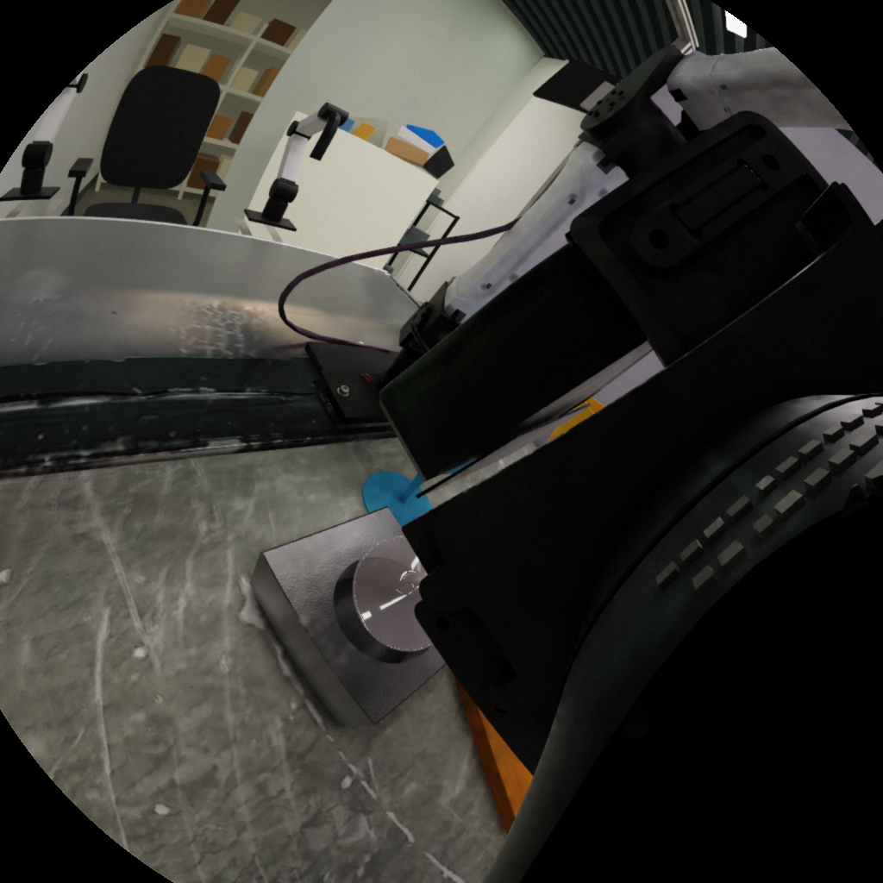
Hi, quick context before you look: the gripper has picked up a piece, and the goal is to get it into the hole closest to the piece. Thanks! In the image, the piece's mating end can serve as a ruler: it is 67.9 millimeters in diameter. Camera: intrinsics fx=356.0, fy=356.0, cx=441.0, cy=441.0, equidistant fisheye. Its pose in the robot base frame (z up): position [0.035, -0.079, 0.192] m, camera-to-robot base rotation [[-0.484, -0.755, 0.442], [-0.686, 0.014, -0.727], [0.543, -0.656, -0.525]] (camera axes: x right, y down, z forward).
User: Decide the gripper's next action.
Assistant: Swing the piece's tail end 12.8° up in the image and 7.0° away from the camera, pivoting on its leading end. Shift the piece 0.8 mm down in the image and 4.9 mm toward the camera. Then push it straight in.
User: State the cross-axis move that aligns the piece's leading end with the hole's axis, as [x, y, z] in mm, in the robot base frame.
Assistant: [-1.8, 4.6, 0.0]
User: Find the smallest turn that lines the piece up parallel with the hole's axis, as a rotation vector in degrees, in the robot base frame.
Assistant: [4, 14, 0]
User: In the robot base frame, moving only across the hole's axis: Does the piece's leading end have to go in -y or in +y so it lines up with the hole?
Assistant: +y
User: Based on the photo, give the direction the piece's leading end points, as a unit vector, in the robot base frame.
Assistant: [0.24, -0.07, -0.97]
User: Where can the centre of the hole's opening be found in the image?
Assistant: x=388, y=607
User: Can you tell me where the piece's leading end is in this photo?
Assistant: x=406, y=593
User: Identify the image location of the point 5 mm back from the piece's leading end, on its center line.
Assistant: x=411, y=591
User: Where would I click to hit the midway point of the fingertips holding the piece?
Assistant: x=600, y=513
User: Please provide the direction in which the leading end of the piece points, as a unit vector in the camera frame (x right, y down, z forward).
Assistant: [-0.60, 0.45, 0.66]
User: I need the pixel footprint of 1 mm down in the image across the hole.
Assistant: 1.7
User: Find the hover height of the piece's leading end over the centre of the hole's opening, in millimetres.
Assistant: 17.1 mm
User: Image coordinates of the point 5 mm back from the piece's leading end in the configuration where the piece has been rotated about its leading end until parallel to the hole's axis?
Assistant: x=411, y=589
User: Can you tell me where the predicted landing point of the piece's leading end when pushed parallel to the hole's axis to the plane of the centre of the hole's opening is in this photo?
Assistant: x=393, y=603
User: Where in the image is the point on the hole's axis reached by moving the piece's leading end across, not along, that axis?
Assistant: x=402, y=598
